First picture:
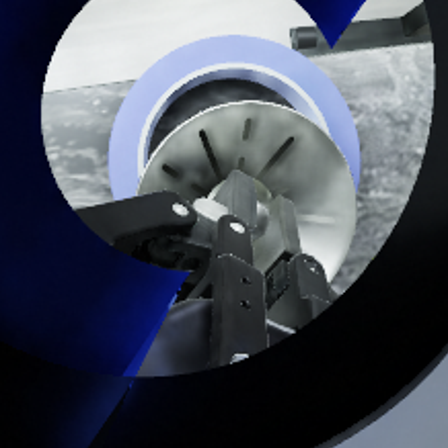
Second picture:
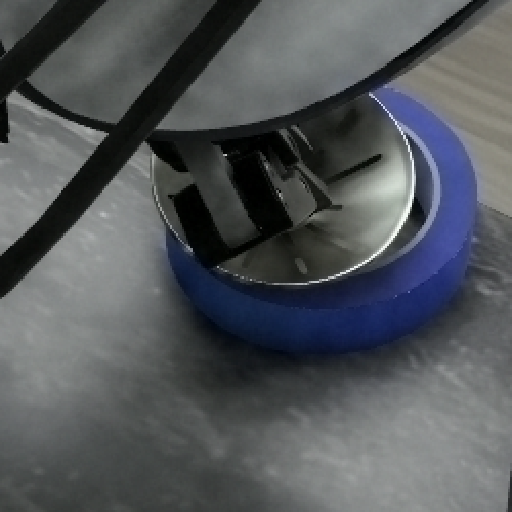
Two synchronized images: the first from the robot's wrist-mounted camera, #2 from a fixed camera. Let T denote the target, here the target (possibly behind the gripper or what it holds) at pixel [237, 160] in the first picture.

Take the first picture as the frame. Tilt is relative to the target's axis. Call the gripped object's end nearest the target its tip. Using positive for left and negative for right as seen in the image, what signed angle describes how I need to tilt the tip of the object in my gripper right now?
-9°
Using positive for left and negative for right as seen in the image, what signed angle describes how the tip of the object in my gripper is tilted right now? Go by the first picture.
9°
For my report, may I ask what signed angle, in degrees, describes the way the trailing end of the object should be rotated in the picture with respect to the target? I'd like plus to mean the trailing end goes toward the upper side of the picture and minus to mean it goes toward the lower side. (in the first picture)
+5°
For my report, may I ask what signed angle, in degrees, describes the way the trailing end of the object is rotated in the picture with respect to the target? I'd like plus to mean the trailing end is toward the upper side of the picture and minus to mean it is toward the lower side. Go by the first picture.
-5°
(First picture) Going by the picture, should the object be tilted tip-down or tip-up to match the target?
tip-down
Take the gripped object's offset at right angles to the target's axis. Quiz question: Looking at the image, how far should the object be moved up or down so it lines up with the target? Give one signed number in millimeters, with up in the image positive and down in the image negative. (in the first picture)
+19.8 mm
